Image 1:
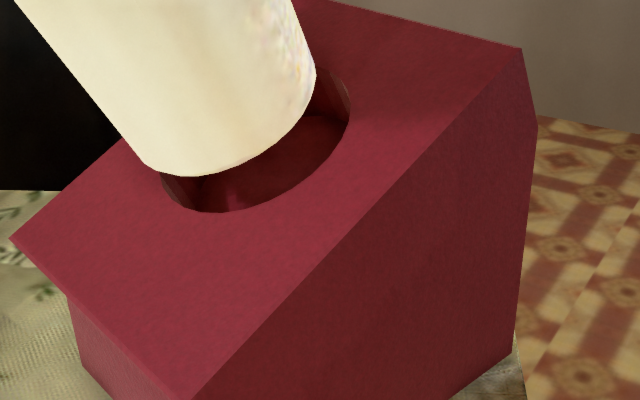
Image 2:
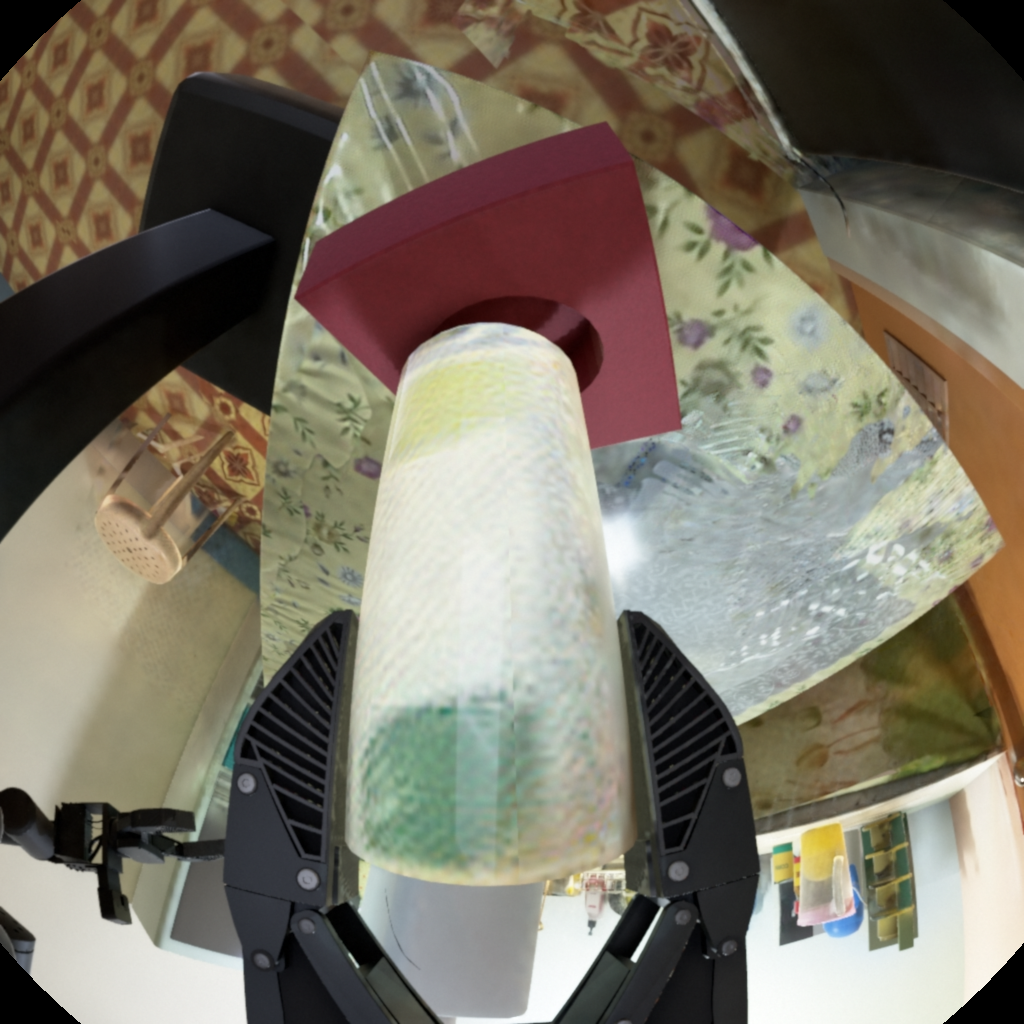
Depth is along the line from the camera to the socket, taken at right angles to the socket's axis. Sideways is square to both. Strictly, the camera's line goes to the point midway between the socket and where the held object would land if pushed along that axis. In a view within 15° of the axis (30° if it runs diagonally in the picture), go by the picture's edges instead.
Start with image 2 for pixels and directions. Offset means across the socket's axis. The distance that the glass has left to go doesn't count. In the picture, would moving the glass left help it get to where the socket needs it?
No

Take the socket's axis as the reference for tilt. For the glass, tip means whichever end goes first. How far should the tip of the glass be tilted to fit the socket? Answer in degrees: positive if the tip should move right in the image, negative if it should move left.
-2°

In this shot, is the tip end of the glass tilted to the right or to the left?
It's tilted to the right.

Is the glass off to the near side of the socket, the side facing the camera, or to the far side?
far

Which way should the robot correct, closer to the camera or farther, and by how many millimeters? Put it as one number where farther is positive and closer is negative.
-3 mm
